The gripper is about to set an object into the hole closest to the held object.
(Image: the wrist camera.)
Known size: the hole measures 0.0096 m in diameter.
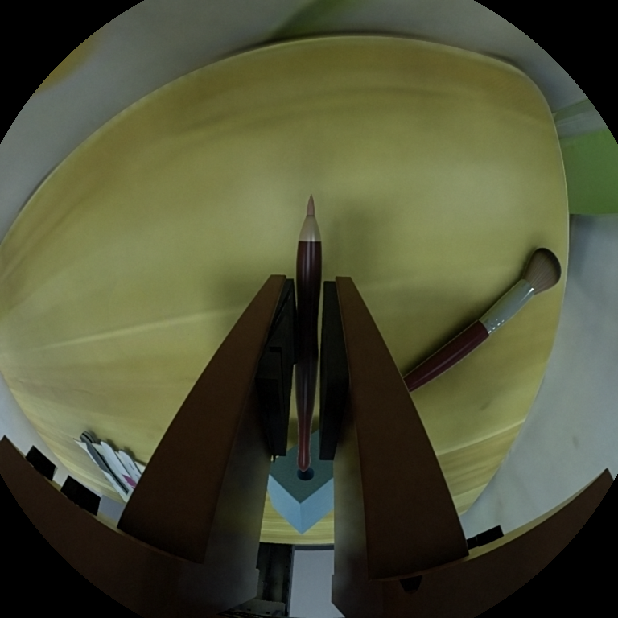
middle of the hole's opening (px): (305, 473)
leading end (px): (303, 471)
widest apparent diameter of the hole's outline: 18 px
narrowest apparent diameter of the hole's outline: 14 px
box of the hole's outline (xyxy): [296, 466, 314, 480]
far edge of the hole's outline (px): (305, 466)
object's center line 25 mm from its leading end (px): (304, 437)
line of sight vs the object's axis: 33.6 degrees
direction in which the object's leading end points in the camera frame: [-0.03, 0.95, 0.31]
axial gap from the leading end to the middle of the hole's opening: 18 mm
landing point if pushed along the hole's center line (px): (303, 487)
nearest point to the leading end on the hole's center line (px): (305, 456)
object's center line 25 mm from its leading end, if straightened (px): (303, 440)
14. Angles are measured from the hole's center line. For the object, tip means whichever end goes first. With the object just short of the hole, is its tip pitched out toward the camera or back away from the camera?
Out toward the camera
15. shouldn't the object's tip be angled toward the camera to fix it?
no
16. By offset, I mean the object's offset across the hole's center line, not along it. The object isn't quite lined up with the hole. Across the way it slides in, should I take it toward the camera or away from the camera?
away
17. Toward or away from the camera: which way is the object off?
Toward the camera
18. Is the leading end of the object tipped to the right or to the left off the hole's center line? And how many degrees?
1.1 degrees left
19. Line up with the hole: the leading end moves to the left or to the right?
right
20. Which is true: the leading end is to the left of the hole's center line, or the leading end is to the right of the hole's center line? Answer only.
left
